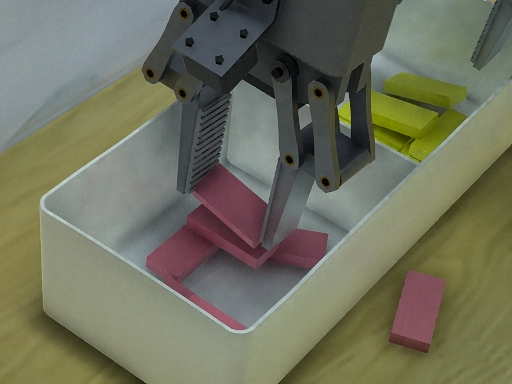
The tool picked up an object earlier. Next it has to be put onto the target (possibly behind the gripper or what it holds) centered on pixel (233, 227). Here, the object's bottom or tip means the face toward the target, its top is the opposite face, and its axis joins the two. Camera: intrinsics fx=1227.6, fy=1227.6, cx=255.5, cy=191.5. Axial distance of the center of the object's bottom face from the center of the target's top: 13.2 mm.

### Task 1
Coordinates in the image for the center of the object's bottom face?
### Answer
[236, 209]

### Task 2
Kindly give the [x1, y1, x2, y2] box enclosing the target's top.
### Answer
[186, 195, 281, 260]

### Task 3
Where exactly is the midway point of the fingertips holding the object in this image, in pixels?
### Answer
[236, 207]

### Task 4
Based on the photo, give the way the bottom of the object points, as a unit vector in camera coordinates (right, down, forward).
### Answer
[0.08, 0.52, 0.85]

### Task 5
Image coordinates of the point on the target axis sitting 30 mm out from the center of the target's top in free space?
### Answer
[239, 184]

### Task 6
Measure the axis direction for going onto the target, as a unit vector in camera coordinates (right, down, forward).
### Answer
[-0.11, 0.72, 0.68]

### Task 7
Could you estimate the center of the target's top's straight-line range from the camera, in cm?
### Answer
62.4 cm

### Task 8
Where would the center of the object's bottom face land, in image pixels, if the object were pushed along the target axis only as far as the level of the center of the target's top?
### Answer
[234, 227]

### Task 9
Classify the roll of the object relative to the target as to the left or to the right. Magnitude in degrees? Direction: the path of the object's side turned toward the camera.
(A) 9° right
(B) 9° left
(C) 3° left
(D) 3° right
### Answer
B

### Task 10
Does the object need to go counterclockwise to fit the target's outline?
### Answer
Yes

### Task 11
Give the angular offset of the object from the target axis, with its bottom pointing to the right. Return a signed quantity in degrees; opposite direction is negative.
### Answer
+9

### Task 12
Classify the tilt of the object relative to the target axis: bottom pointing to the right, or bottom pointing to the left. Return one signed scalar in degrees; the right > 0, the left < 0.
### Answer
+9

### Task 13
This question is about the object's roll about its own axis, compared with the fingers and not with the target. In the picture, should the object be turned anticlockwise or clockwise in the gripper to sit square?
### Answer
anticlockwise

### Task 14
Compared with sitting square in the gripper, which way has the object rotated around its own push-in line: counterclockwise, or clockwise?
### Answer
It has rotated clockwise, by 8 degrees.

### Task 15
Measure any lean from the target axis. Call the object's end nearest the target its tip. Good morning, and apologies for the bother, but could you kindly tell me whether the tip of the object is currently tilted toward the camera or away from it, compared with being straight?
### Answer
Away

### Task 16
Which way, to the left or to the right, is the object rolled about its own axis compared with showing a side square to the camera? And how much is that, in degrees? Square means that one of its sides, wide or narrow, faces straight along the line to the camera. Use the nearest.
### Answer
Right, 35°

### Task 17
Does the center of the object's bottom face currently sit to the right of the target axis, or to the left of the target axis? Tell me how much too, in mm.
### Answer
Right, 0.4 mm
